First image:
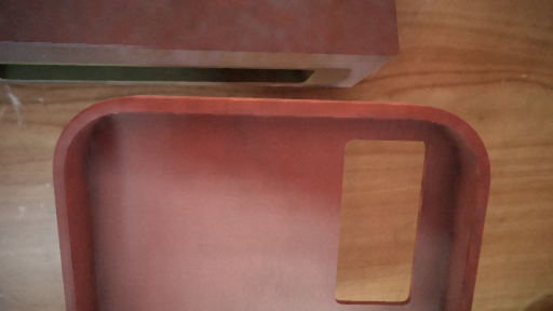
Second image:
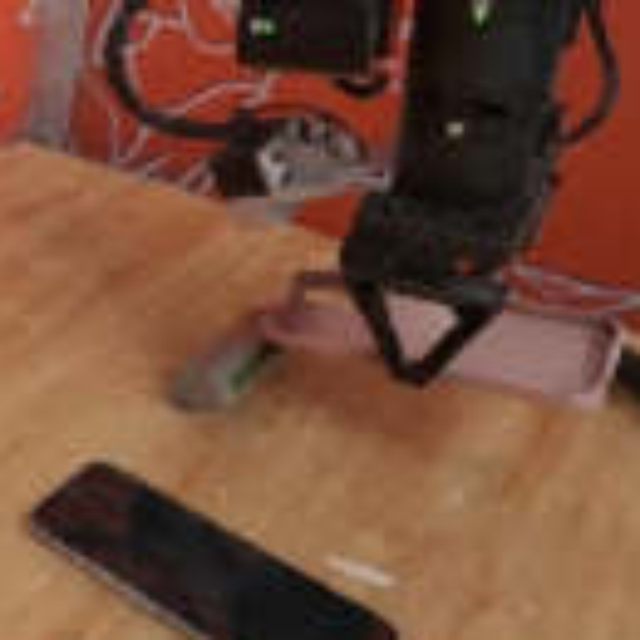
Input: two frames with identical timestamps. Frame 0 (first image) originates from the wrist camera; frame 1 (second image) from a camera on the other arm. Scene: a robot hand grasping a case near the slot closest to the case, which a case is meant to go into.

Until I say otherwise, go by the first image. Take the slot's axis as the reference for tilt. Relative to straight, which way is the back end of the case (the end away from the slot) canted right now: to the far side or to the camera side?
Far side
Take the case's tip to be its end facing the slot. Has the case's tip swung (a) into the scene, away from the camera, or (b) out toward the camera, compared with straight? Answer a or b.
b
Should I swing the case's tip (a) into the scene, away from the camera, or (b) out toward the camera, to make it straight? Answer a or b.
a
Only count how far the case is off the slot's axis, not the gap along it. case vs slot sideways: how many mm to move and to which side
22.5 mm, left
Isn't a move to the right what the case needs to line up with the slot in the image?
No
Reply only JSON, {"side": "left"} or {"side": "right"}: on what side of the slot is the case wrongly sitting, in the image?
{"side": "right"}
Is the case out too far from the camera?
No
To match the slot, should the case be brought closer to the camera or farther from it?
Farther
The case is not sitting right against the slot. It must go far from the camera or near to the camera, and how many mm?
Far from the camera, by 28.6 mm.
